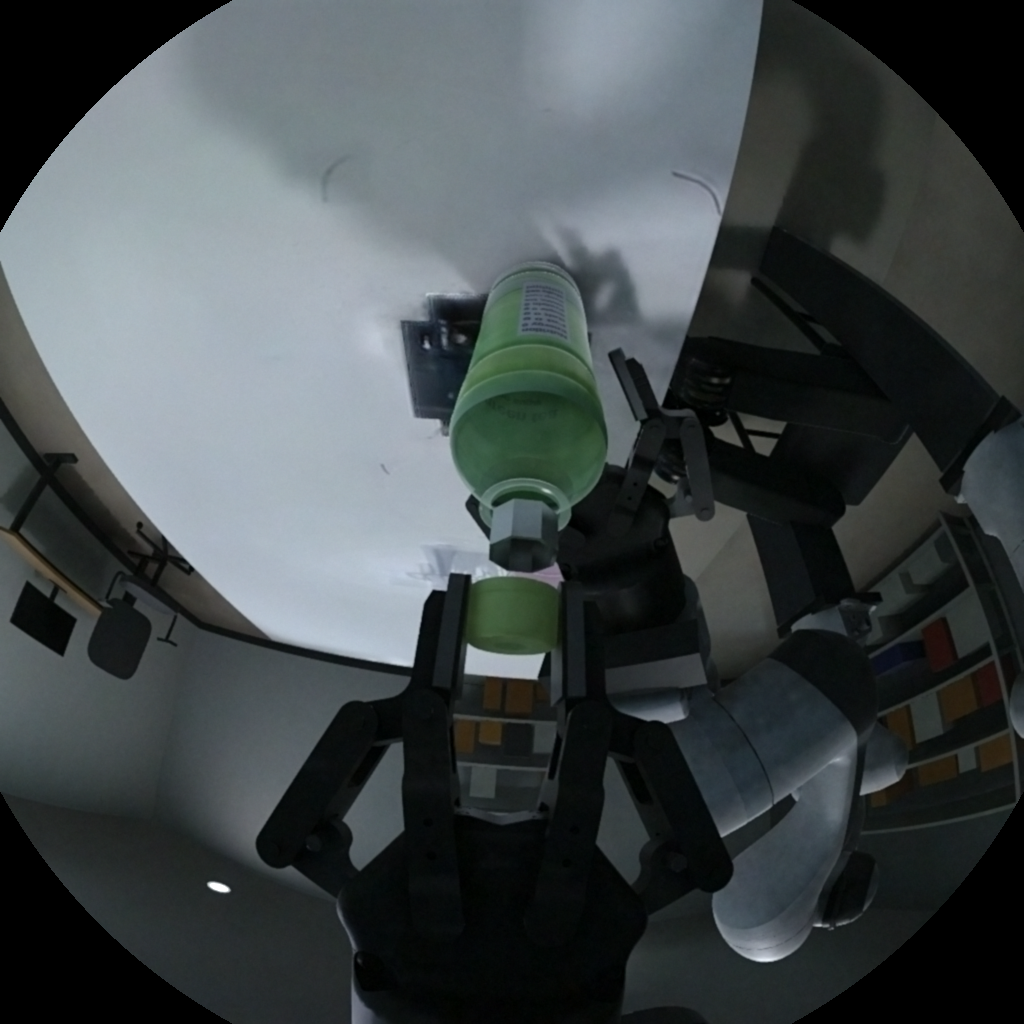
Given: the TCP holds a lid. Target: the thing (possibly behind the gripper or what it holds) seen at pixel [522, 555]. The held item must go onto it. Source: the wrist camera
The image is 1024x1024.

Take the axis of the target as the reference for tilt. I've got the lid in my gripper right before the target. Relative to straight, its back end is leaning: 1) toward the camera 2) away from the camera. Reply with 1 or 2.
2
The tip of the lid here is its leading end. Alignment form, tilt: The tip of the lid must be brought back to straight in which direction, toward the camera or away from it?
The tip must be brought back 6° away from the camera.
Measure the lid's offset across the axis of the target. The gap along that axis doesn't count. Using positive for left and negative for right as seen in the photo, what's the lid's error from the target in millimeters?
+2 mm
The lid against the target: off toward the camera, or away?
away
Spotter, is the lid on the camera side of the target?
No
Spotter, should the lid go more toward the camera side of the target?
Yes
